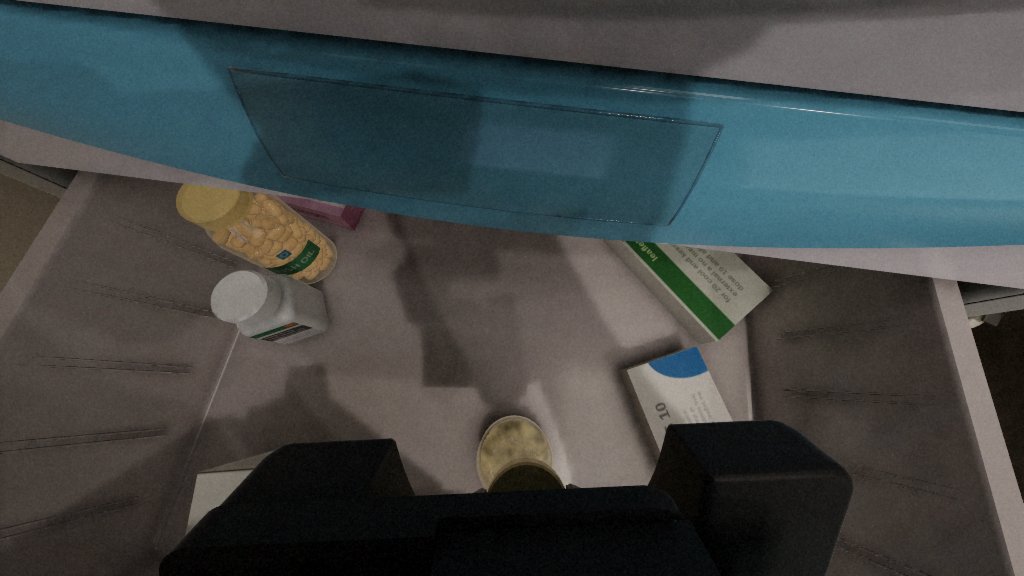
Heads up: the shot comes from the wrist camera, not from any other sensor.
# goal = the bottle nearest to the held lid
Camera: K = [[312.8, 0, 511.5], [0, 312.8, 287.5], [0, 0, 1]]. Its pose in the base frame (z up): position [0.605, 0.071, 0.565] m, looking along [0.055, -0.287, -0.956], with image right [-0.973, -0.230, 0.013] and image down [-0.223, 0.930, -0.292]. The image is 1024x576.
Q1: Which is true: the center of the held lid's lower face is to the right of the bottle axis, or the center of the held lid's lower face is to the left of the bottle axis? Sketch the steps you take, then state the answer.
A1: Leading end at (526, 502), bottle at (515, 470)
Gap along the axis ≈ 28.8 mm
Pushed straight on, it lands at (523, 483)
Its miss has a component of 7.6 px to the right
Scale that way ≈ 1.83 px/mm
Offset = 7.6 / 1.83 = 4.2 mm
Final answer: right

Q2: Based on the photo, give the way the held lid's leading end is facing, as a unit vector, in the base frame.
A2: [-0.02, 0.01, -1.00]

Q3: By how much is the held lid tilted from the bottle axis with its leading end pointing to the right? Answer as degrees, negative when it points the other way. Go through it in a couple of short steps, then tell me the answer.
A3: Leading end at (526, 502)
10 mm back along its center line: (527, 511)
If it were straight, that would be at (528, 511)
The difference has a component of 0.5 px to the left
At about 2.36 px/mm, that's 0.5 / 2.36 = 0.2 mm
Its tail end leans asin(0.2 / 10) = 1° that way, so its leading end points to the right
Final answer: 1

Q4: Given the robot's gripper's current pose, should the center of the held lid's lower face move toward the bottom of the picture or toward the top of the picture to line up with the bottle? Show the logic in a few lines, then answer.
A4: Leading end at (526, 502), bottle at (515, 470)
Gap along the axis ≈ 28.8 mm
Pushed straight on, it lands at (523, 483)
Its miss has a component of 13.5 px toward the bottom of the picture
Scale that way ≈ 2.08 px/mm
Offset = 13.5 / 2.08 = 6.5 mm
Final answer: up

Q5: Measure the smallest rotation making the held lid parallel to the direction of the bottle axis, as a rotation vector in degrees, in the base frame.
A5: [0, -1, 0]

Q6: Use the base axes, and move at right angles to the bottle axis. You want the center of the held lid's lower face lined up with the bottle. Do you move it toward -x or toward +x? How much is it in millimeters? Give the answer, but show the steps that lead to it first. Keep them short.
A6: Move to the right ≈ -4.1 mm, along [-0.97, -0.23, 0.00]
Move toward the bottom of the picture ≈ -6.5 mm, along [-0.23, 0.97, 0.00]
x: -4.1 × -0.97 + -6.5 × -0.23 = 5.5 mm
Final answer: +x, 5.5 mm

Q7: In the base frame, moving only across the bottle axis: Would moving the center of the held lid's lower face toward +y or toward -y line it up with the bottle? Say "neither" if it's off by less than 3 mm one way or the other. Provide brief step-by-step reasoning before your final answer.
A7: Move to the right ≈ -4.1 mm, along [-0.97, -0.23, 0.00]
Move toward the bottom of the picture ≈ -6.5 mm, along [-0.23, 0.97, 0.00]
y: -4.1 × -0.23 + -6.5 × 0.97 = -5.4 mm
Final answer: -y

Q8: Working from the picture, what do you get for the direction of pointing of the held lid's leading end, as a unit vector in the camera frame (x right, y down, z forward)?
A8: [0.01, 0.30, 0.95]

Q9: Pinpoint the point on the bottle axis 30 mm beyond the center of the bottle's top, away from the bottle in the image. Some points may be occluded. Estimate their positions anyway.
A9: (517, 487)

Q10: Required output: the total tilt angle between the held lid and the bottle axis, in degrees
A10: 1 degree
